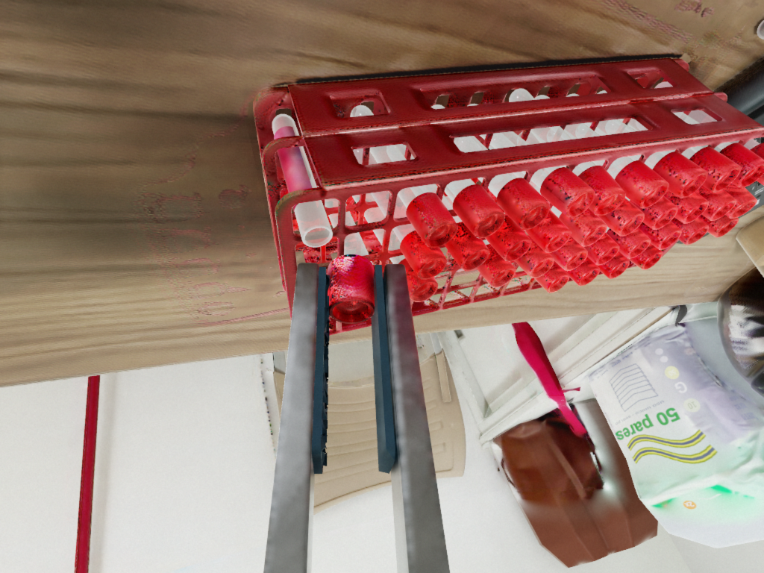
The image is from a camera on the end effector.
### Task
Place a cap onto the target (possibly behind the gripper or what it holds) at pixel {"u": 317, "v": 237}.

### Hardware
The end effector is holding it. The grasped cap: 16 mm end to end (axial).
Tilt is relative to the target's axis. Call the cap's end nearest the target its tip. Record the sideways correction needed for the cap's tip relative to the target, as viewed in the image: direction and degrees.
Left, 14°
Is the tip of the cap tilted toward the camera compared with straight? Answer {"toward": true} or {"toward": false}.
{"toward": false}
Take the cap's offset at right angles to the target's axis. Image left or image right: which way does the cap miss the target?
Image right
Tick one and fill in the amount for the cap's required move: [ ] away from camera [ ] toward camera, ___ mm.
Away from camera, 8.6 mm
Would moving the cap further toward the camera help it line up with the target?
No
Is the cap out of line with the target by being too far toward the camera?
Yes
